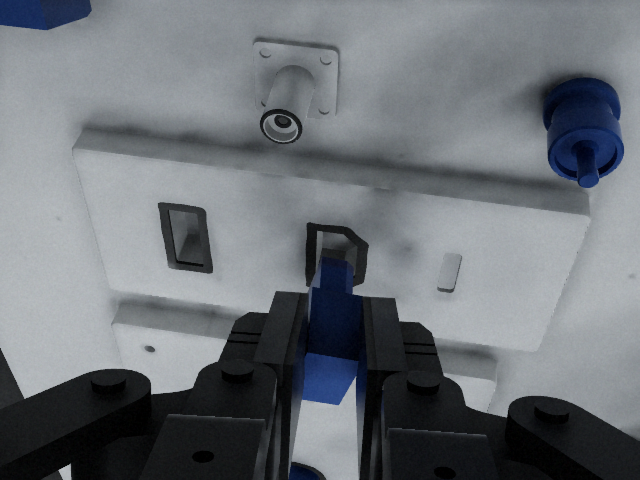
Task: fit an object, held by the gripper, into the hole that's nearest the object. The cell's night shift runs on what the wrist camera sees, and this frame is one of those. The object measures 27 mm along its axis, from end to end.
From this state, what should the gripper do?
Swing the object's back end 6 degrees to the left and 5 degrees toward the viewer, pivoting on its leading end. Then push it straight in.

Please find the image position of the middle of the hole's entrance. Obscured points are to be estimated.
(335, 259)

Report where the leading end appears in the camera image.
(330, 279)

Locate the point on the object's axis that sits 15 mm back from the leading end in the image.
(326, 334)

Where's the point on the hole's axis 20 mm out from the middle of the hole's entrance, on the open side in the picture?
(322, 325)

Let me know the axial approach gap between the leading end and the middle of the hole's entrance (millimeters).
6.6

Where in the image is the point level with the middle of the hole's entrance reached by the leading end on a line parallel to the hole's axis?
(334, 258)

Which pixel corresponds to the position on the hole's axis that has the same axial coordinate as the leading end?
(331, 280)

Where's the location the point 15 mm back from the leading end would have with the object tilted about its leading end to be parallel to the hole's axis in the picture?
(320, 330)
